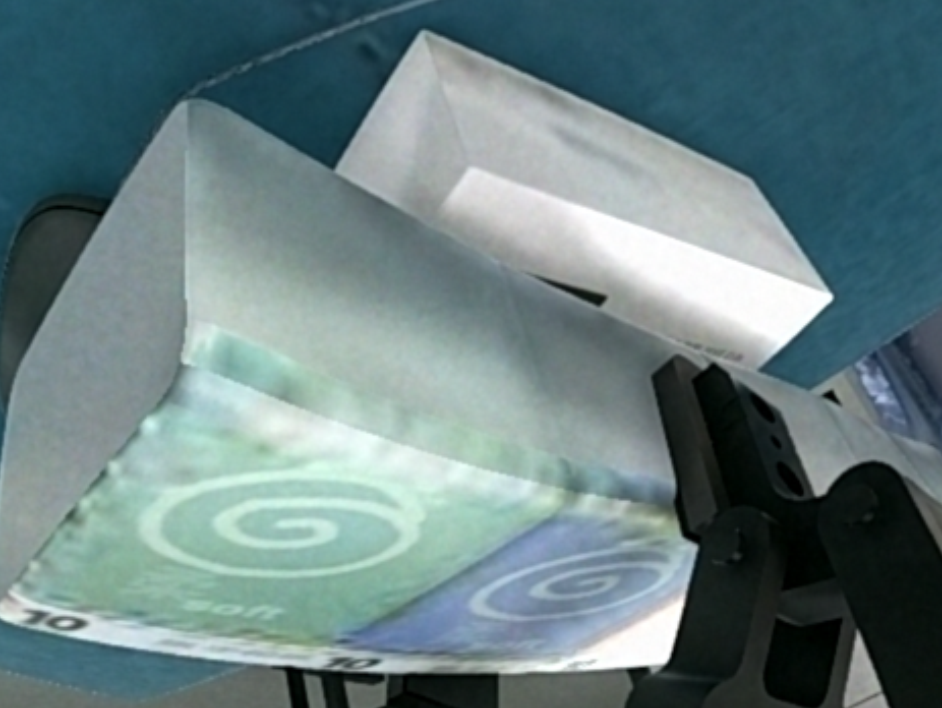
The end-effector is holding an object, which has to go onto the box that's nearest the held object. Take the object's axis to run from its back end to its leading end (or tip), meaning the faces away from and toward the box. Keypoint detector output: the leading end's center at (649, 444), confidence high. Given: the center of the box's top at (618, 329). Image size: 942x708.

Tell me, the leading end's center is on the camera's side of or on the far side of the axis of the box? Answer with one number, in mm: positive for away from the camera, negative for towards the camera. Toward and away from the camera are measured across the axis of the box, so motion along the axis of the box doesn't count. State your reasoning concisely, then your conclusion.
Leading end at (649, 444), box at (618, 329)
Gap along the axis ≈ 26.6 mm
Pushed straight on, it lands at (613, 360)
Its miss has a component of 27.1 px away from the camera
Scale that way ≈ 2.11 px/mm
Offset = 27.1 / 2.11 = 12.8 mm
So: 12.8

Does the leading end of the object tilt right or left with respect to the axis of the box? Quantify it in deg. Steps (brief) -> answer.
Leading end at (649, 444)
30 mm back along its center line: (694, 550)
If it were straight, that would be at (695, 549)
The difference has a component of 1.1 px left
At about 4.4 px/mm, that's 1.1 / 4.4 = 0.2 mm
Its back end leans asin(0.2 / 30) = 0° that way
So: 0°

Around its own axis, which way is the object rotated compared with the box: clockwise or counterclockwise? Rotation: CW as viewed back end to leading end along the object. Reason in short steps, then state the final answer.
Across its leading end, its midline runs from (550, 514) to (762, 358)
Matched to the box, that would run from (564, 515) to (750, 353)
So it's rolled about 9° clockwise
So: Clockwise
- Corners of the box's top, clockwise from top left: (470, 165), (836, 297), (702, 421), (333, 361)
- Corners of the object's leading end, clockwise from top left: (180, 76), (932, 441), (783, 543), (10, 383)
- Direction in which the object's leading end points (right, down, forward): [-0.26, -0.66, 0.70]
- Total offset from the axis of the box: 13.6 mm
